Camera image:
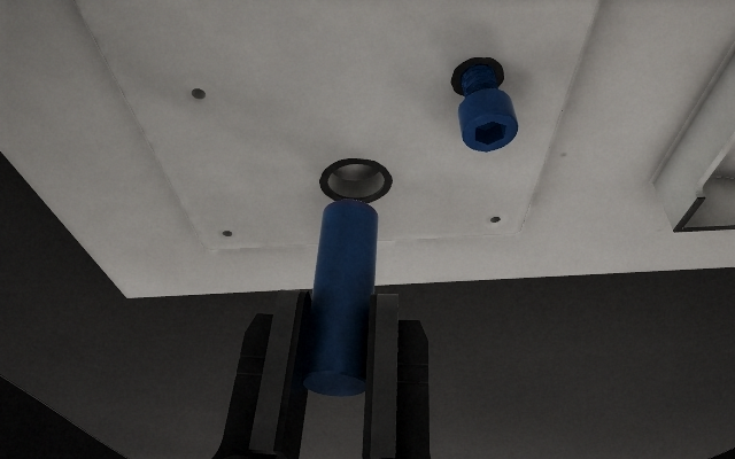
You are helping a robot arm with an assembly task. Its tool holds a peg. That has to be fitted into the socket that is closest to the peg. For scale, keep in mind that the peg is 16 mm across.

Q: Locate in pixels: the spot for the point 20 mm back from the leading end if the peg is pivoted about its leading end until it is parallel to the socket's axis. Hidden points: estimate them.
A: (352, 276)

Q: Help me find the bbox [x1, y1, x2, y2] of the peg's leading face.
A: [322, 198, 378, 231]

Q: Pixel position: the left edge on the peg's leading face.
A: (322, 214)

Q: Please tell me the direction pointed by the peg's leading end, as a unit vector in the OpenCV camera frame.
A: [0.06, -0.81, 0.58]

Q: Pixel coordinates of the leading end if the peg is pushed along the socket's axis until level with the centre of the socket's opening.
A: (349, 179)

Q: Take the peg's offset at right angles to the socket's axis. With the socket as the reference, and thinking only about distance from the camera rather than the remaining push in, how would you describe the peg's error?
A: Closer to the camera than the target

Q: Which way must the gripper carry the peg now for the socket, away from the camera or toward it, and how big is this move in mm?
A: Away from the camera, 2 mm.

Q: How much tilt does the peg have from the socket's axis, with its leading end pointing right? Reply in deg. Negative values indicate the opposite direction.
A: 5

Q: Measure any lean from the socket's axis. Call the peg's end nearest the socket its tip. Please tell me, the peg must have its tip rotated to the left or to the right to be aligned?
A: To the left.

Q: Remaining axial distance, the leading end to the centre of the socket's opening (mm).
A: 13 mm

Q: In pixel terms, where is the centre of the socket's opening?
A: (356, 182)

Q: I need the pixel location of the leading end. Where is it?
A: (350, 215)

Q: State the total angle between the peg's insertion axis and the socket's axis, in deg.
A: 5
